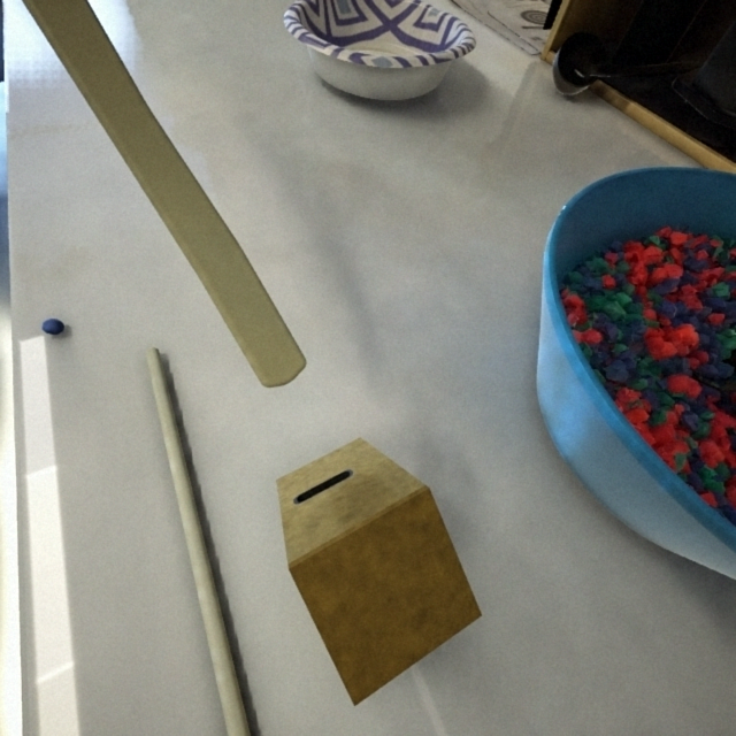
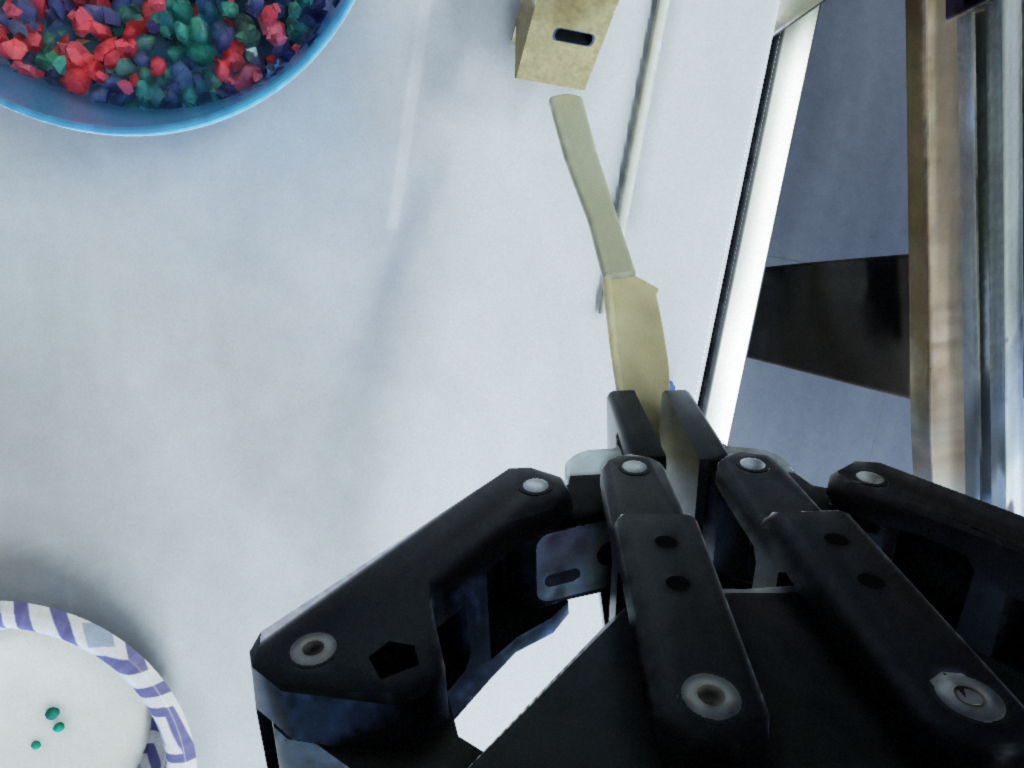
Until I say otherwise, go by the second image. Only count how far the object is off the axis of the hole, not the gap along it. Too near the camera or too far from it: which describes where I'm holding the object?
Too far from it.

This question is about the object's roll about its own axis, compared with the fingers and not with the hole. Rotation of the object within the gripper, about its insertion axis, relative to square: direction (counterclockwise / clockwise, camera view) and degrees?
clockwise, 3.9°

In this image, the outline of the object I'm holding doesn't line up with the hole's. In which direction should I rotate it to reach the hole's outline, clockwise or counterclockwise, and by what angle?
Clockwise, 8.0°.

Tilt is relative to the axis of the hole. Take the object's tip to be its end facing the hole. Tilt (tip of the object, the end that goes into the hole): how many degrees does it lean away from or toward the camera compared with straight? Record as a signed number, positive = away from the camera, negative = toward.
7.4°

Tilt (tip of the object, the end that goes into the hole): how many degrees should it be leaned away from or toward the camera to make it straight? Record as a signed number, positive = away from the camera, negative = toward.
-7.4°

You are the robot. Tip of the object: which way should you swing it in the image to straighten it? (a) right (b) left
a

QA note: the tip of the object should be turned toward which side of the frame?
Right

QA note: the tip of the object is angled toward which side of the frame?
Left

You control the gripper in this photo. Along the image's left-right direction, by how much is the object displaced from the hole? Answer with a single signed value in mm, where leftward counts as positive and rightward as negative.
+3.8 mm
